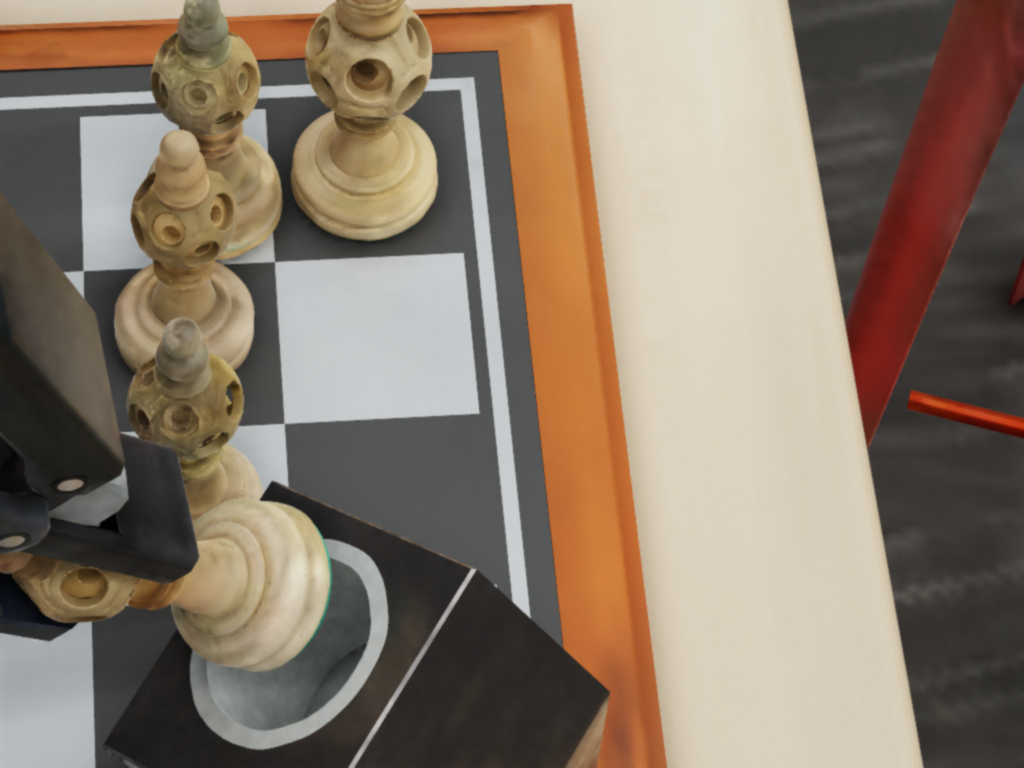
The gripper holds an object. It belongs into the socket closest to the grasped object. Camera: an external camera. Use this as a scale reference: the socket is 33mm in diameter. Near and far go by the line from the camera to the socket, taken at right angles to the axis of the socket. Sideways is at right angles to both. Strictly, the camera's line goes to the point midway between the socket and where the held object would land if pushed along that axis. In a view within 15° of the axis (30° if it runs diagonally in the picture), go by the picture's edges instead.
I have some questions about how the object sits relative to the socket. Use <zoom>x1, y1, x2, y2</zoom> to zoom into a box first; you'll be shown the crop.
<zoom>100, 388, 480, 768</zoom>
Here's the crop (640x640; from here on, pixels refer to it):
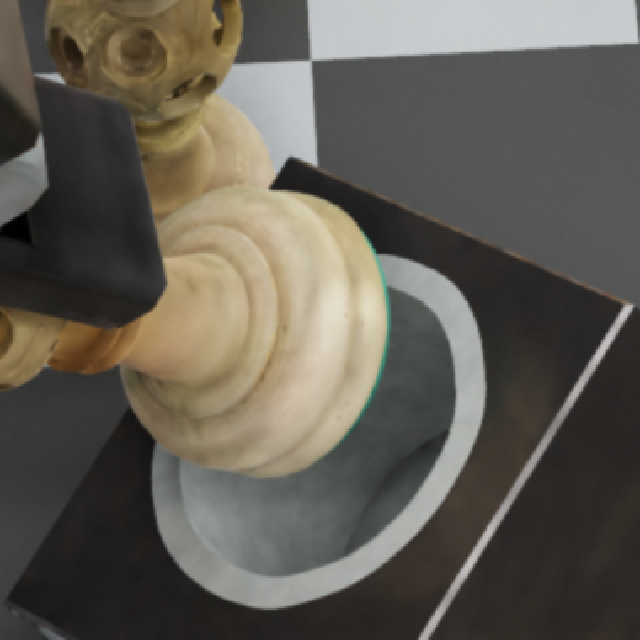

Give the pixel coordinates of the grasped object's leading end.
(287, 336)

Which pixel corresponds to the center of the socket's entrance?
(316, 426)

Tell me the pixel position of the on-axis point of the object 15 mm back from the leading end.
(185, 316)

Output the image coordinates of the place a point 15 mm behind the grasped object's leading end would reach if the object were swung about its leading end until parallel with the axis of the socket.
(206, 268)

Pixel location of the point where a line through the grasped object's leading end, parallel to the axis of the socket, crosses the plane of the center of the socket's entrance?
(321, 364)

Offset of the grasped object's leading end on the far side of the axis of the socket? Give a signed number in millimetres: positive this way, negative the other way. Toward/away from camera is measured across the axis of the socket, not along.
5

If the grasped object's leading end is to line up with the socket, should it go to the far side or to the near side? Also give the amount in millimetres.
near side, 5 mm

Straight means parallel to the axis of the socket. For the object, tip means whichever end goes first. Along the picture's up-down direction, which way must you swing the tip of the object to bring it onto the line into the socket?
Downward
